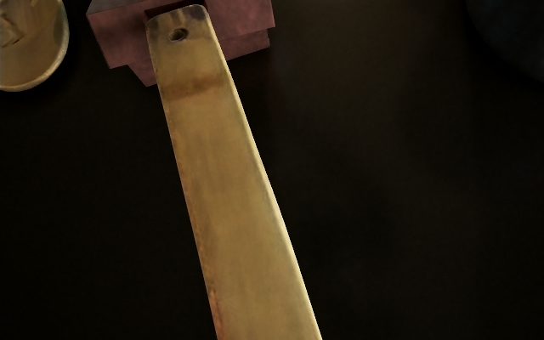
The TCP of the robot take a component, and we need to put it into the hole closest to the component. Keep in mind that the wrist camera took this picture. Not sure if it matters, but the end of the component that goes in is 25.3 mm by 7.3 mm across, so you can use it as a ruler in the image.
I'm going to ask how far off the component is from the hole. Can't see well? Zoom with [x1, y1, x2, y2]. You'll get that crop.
[90, 0, 310, 220]
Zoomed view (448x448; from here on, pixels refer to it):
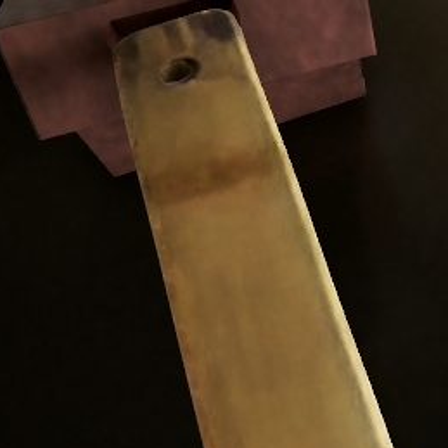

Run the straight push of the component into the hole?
Not yet. Tilt the component's rear end 4° left and 18° up in the image, pivoting on its leading end. Twist it 3° clockwise, as seen from its rear end. Then guide it straight in.
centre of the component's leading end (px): [174, 30]
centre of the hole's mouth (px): [173, 28]
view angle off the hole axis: 15°
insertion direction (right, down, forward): [-0.23, -0.56, 0.79]
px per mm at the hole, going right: 5.1
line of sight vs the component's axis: 33°
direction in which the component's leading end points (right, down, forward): [-0.29, -0.77, 0.56]
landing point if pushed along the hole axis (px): [173, 26]
